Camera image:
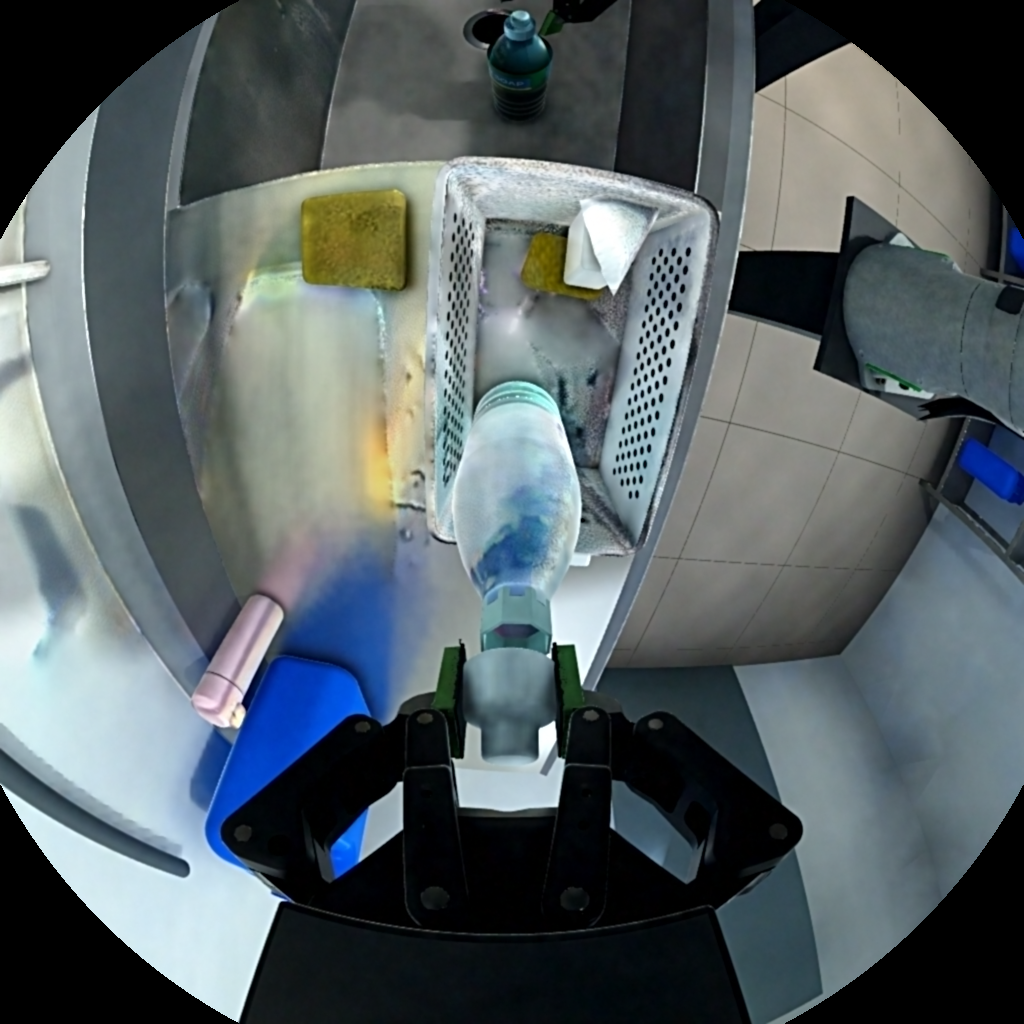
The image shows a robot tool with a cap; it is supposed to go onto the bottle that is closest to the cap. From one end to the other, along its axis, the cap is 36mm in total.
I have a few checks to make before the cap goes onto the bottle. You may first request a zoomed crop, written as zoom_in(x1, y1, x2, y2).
zoom_in(380, 550, 620, 790)
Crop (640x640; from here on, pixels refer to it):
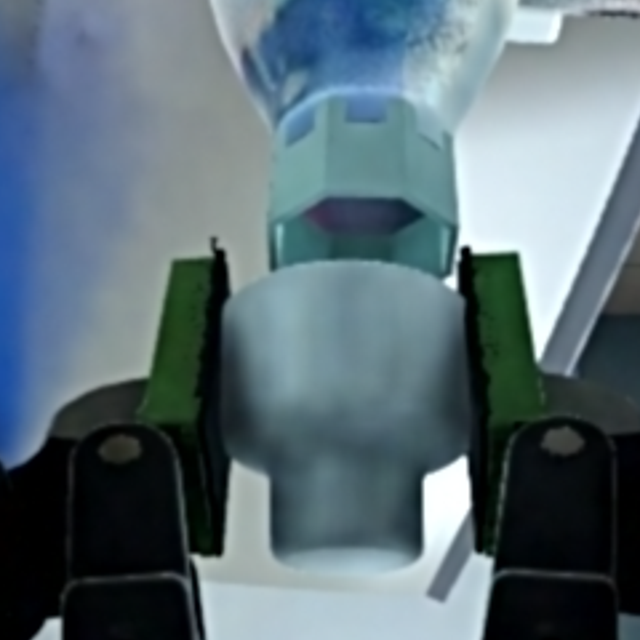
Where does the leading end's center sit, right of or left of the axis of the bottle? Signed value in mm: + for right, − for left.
-2.1
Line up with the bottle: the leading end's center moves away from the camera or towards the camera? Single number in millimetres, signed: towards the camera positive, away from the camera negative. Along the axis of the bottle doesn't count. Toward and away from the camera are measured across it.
+2.1
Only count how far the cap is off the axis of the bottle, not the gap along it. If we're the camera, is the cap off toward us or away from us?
away from us
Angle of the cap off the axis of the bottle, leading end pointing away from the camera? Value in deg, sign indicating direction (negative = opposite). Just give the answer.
-8
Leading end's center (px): (346, 315)
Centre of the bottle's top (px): (362, 251)
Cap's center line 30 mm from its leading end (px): (346, 519)
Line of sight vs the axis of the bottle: 52°
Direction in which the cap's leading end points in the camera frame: [-0.01, -0.66, 0.75]
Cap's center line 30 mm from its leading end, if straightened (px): (342, 507)
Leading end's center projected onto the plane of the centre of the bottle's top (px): (347, 260)
